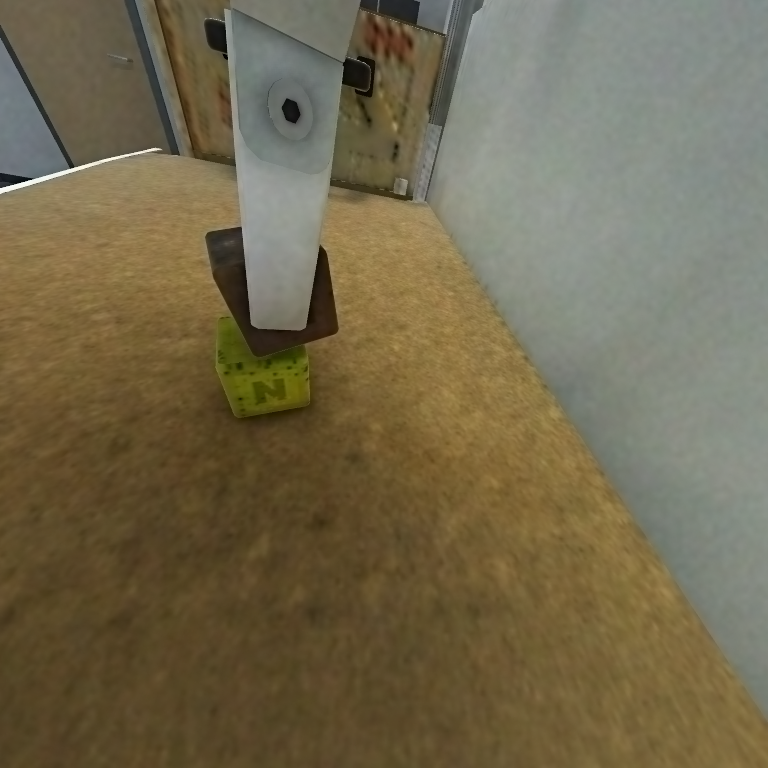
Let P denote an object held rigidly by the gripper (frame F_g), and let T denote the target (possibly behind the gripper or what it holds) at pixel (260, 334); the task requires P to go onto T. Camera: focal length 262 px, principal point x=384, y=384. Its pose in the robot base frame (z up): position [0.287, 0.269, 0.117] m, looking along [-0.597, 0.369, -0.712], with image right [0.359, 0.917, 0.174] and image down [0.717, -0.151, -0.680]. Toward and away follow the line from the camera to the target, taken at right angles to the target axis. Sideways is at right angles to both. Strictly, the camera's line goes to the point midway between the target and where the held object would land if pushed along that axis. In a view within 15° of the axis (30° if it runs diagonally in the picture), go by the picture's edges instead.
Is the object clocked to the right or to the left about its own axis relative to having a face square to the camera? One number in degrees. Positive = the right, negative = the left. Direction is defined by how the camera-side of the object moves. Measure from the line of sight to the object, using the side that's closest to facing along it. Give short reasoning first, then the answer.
Across its bottom, its midline runs from x=248, y=335 to x=326, y=313
Square to the camera, that would run from x=248, y=334 to x=327, y=315
So it's rolled about 4° to the right
So: 4

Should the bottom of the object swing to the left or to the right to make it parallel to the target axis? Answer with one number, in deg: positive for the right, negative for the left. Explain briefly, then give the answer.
Bottom at x=289, y=324
10 mm back along its center line: x=283, y=305
If it were straight, that would be at x=287, y=304
The difference has a component of 4.4 px to the left
At about 2.46 px/mm, that's 4.4 / 2.46 = 1.8 mm
Its rear end leans asin(1.8 / 10) = 10° that way, so its bottom points to the right
So: -10

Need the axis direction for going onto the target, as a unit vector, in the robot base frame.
[0.00, 0.00, -1.00]

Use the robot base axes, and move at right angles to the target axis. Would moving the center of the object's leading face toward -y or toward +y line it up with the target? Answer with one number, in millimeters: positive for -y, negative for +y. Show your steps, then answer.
Move to the right ≈ -12.9 mm, along [0.02, 1.00, 0.00]
Move further from the camera ≈ 0.9 mm, along [-1.00, 0.02, 0.00]
y: -12.9 × 1.0 + 0.9 × 0.02 = -12.9 mm
So: 12.9

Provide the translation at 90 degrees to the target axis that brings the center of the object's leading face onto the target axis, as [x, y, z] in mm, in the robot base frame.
[-1.2, -12.8, 0.0]

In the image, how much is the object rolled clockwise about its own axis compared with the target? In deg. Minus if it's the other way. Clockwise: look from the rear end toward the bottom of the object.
-6

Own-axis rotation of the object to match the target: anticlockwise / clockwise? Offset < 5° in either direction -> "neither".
Clockwise

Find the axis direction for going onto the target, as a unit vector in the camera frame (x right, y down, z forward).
[-0.17, 0.68, 0.71]

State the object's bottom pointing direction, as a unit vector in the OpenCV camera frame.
[0.00, 0.65, 0.76]

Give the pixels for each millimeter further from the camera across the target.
1.3

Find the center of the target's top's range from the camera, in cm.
13.4 cm

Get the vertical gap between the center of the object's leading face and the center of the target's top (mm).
5.4

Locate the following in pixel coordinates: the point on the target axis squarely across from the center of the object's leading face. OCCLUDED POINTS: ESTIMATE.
x=258, y=324

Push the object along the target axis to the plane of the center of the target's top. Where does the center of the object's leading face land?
x=290, y=334

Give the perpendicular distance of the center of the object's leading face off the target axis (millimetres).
12.9
